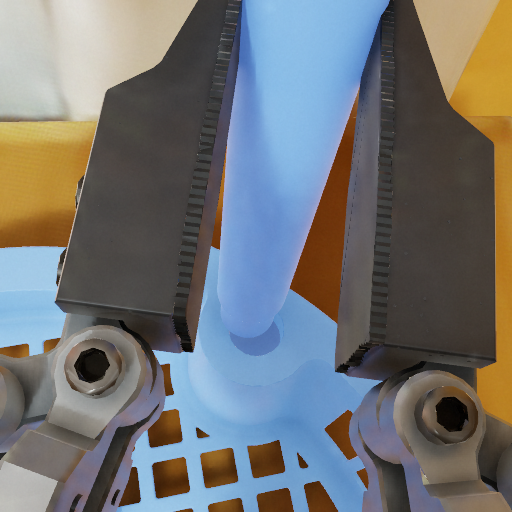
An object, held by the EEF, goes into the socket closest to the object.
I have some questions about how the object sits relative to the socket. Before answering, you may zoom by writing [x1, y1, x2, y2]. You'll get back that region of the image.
[150, 190, 320, 360]
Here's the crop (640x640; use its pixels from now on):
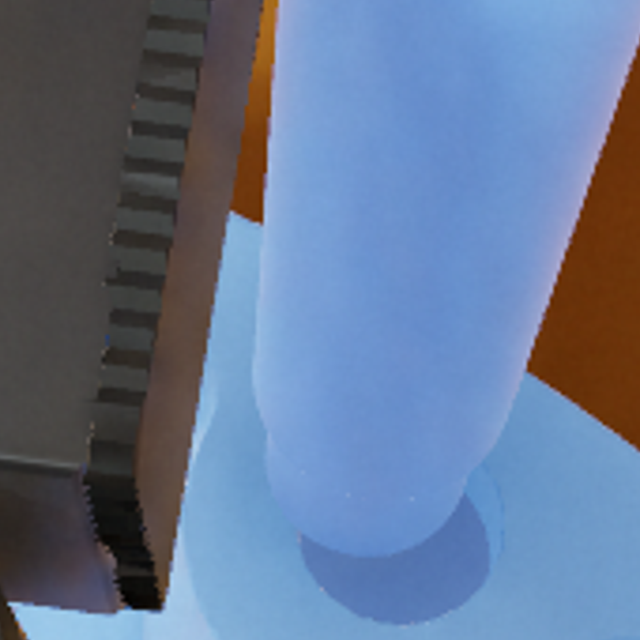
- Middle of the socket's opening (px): [400, 521]
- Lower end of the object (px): [365, 463]
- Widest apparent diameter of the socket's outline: 208 px
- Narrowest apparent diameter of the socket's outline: 200 px
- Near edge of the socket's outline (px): [381, 622]
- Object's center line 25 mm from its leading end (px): [388, 354]
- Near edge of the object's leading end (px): [347, 558]
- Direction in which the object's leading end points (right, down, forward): [-0.08, 0.43, 0.90]
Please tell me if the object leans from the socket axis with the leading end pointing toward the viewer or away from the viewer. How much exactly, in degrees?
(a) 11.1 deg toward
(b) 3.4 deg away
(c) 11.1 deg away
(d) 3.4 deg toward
d
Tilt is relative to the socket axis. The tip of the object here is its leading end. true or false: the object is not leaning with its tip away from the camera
true
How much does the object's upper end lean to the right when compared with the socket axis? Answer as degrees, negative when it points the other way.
0.8
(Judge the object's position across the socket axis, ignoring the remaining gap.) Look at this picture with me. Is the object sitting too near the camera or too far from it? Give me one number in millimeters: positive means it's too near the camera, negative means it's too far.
-3.6 mm
